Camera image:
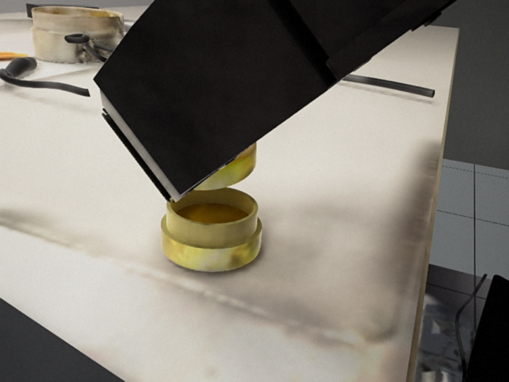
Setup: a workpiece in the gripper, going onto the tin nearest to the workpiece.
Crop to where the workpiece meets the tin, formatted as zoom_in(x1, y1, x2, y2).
zoom_in(130, 110, 290, 270)
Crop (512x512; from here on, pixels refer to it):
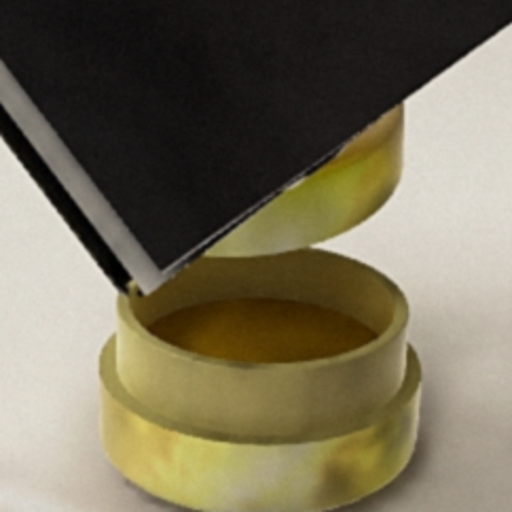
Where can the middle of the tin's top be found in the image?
[264, 299]
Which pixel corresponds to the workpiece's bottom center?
[242, 161]
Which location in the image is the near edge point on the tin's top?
[262, 369]
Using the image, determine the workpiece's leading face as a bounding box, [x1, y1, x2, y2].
[78, 81, 402, 256]
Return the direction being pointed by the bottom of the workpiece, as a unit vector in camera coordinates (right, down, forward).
[-0.01, 0.81, 0.59]
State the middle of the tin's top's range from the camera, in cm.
14.5 cm
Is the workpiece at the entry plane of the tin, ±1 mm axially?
no
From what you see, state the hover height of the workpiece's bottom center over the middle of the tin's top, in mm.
10.8 mm
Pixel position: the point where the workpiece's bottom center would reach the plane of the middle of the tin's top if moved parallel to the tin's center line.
[239, 267]
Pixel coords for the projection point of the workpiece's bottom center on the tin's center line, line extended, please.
[268, 190]
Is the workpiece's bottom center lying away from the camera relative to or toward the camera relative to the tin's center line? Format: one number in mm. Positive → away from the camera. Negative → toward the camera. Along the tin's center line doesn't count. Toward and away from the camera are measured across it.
6.9
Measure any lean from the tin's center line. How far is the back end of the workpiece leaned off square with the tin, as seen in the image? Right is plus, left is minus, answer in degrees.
-4°
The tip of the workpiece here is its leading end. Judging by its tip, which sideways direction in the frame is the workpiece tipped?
Right
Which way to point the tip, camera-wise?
Toward the camera.
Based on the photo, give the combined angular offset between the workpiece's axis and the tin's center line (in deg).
13 deg
